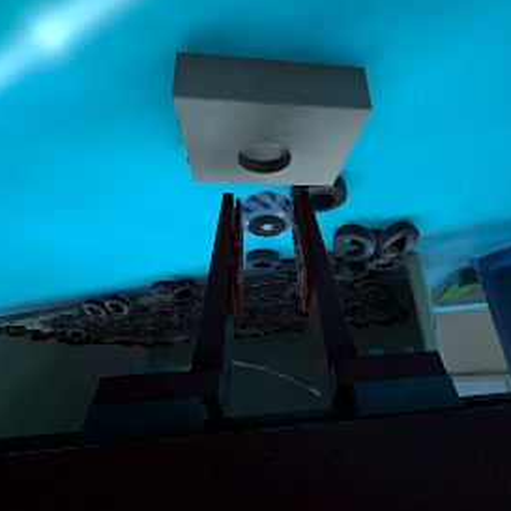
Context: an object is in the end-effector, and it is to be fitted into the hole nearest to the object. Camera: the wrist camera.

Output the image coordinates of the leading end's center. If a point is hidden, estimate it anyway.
(266,203)

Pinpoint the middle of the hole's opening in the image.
(264,159)

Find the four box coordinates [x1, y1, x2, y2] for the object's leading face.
[242, 188, 289, 217]

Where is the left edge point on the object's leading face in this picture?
(242,204)

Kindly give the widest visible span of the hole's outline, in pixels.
54

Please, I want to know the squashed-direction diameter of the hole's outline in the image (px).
31

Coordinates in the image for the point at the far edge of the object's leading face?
(266,217)

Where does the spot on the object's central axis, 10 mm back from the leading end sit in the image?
(267,223)

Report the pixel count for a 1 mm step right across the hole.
2.3

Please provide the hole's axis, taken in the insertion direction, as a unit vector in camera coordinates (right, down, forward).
[-0.06, -0.92, 0.38]

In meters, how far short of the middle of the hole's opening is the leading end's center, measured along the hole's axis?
0.0206 m

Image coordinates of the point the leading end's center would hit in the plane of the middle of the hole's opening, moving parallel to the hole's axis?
(265,162)

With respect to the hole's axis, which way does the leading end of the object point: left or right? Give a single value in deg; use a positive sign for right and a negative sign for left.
-1

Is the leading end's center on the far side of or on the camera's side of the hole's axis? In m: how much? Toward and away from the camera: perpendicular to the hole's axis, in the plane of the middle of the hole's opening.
0.0025 m to the far side

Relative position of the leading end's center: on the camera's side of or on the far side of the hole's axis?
Far side

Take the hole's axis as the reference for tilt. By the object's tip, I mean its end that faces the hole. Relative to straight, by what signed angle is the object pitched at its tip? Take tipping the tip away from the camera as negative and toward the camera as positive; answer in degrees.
-12°

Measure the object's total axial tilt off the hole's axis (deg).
12
